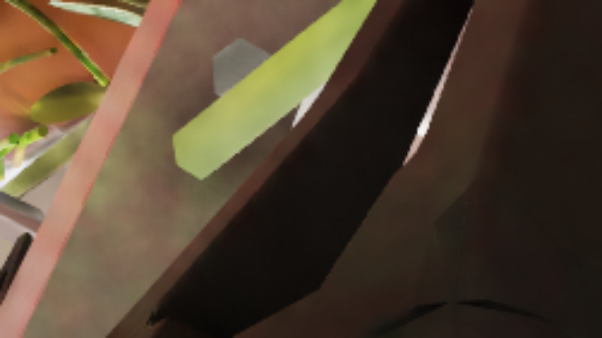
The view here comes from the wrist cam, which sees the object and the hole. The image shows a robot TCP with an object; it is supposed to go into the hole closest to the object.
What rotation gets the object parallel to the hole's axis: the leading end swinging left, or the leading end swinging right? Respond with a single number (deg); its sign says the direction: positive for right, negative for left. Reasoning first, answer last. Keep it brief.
Leading end at (196, 151)
30 mm back along its center line: (323, 56)
If it were straight, that would be at (273, 99)
The difference has a component of 54.6 px right
At about 7.7 px/mm, that's 54.6 / 7.7 = 7.1 mm
Its back end leans asin(7.1 / 30) = 14° that way, so its leading end points left
Answer: +14
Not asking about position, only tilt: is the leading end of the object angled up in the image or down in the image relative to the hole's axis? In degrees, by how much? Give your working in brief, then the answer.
Leading end at (196, 151)
30 mm back along its center line: (323, 56)
If it were straight, that would be at (273, 99)
The difference has a component of 51.2 px up in the image
At about 8.25 px/mm, that's 51.2 / 8.25 = 6.2 mm
Its back end leans asin(6.2 / 30) = 12° that way, so its leading end points down in the image
Answer: 12° down
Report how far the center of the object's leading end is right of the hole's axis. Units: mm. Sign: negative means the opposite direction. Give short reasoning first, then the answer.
Leading end at (196, 151), hole at (244, 74)
Gap along the axis ≈ 9.6 mm
Pushed straight in, it lands at (174, 165)
Its miss has a component of 66.1 px left
Scale that way ≈ 6.65 px/mm
Offset = 66.1 / 6.65 = 9.9 mm
Answer: -9.9
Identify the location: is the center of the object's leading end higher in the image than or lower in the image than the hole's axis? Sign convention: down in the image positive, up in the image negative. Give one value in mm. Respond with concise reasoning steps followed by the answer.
Leading end at (196, 151), hole at (244, 74)
Gap along the axis ≈ 9.6 mm
Pushed straight in, it lands at (174, 165)
Its miss has a component of 97.3 px down in the image
Scale that way ≈ 7.09 px/mm
Offset = 97.3 / 7.09 = 13.7 mm
Answer: +13.7
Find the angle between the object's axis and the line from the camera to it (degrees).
39
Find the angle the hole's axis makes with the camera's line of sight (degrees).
24
